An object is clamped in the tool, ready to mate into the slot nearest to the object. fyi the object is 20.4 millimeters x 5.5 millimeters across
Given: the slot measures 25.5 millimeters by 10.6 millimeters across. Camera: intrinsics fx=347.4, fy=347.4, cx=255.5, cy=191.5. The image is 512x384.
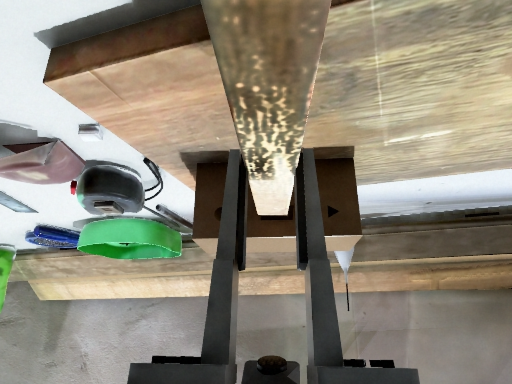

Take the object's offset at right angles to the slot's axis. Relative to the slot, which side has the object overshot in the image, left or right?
Left

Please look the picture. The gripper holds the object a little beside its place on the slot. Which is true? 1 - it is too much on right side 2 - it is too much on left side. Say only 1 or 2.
2

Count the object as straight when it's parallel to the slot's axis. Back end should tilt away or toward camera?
away

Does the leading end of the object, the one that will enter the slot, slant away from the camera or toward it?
away
